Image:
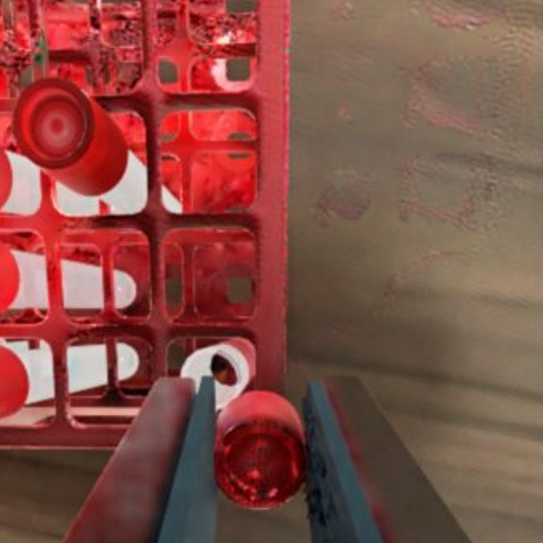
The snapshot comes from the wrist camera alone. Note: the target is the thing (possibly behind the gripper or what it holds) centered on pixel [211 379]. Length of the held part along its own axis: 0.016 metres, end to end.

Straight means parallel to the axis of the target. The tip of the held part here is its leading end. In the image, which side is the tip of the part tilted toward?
Left
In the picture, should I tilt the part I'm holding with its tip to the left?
No
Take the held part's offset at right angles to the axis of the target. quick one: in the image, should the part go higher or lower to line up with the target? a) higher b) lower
a
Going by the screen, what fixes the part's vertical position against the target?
Bring it higher
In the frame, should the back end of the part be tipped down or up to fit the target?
up
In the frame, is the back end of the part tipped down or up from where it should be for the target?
down
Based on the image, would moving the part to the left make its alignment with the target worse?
No
